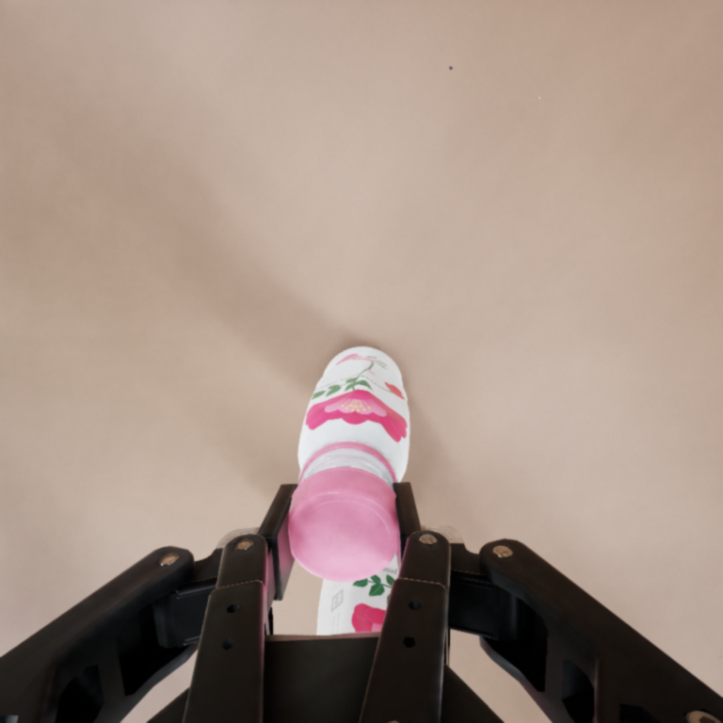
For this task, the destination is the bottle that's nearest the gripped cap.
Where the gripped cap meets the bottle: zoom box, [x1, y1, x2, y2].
[250, 450, 430, 630]
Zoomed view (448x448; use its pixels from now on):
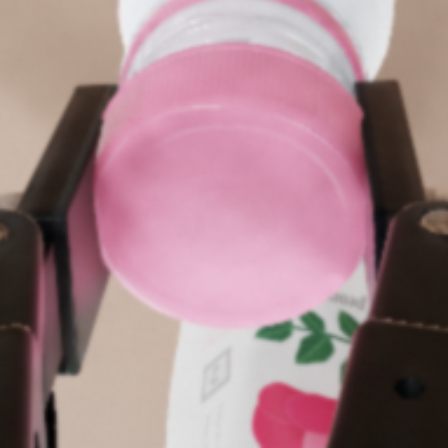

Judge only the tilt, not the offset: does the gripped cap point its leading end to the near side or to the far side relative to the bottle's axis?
Near side

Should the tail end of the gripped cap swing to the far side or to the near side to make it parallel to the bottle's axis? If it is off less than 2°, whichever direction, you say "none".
Near side

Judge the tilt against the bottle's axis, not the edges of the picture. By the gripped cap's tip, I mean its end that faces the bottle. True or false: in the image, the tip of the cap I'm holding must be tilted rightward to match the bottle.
True

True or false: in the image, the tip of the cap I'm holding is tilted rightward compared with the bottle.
False
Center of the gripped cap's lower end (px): (234, 163)
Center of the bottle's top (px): (236, 143)
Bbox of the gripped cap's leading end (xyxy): [94, 41, 375, 273]
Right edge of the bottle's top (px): (351, 159)
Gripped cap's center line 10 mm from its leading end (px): (230, 212)
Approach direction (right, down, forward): [0.04, -0.18, 0.98]
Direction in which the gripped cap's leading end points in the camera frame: [0.01, -0.32, 0.95]
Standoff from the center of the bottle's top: 0.54 cm
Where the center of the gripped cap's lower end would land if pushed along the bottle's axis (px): (237, 143)
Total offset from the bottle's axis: 0.01 cm
